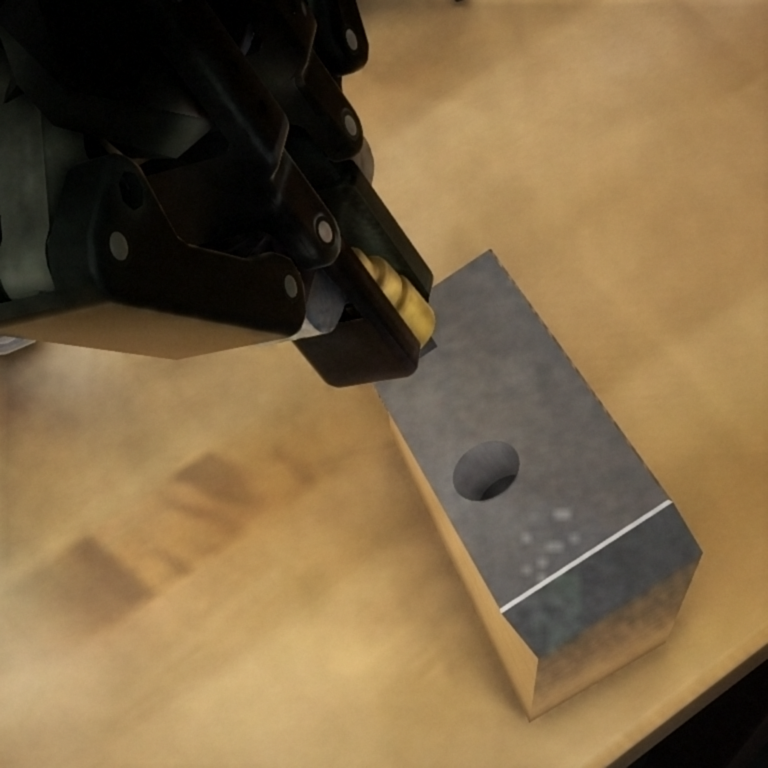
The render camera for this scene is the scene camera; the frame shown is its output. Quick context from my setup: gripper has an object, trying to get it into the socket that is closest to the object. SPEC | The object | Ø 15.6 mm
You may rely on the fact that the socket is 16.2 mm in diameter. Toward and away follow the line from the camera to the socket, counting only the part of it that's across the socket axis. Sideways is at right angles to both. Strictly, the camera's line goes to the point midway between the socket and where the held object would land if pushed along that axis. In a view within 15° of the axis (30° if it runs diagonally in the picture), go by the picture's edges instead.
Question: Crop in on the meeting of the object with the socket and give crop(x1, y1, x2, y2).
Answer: crop(290, 300, 580, 590)
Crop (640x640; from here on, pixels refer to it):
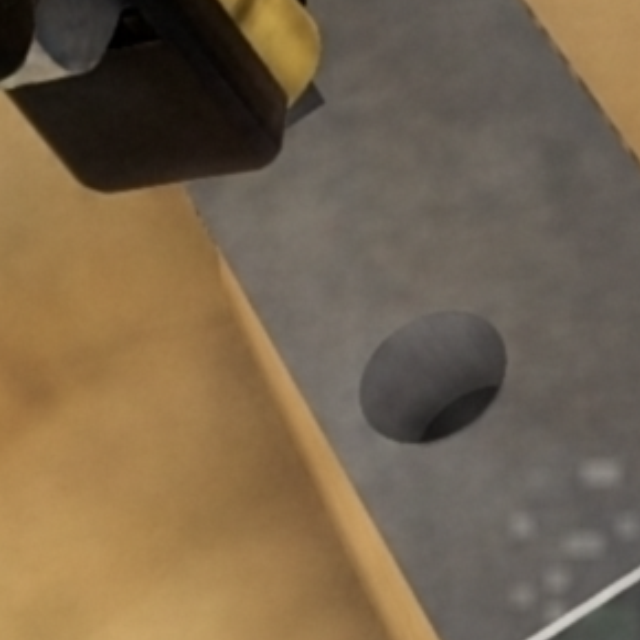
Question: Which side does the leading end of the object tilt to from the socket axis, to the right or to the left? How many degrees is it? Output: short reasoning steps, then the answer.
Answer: Leading end at x=249, y=72
10 mm back along its center line: x=197, y=10
If it were straight, that would be at x=203, y=8
The difference has a component of 5.7 px to the left
At about 10.89 px/mm, that's 5.7 / 10.89 = 0.5 mm
Its back end leans asin(0.5 / 10) = 3° that way, so its leading end points to the right
Answer: Right, 3°
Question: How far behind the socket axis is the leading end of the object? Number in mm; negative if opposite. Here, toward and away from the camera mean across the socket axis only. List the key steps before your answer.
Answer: Leading end at x=249, y=72, socket at x=432, y=376
Gap along the axis ≈ 46.3 mm
Pushed straight in, it lands at x=439, y=337
Its miss has a component of 26.9 px away from the viewer
Scale that way ≈ 7.38 px/mm
Offset = 26.9 / 7.38 = 3.6 mm
Answer: 3.6
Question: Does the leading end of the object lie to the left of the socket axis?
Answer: No
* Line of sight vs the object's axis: 49°
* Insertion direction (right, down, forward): [0.43, 0.57, 0.70]
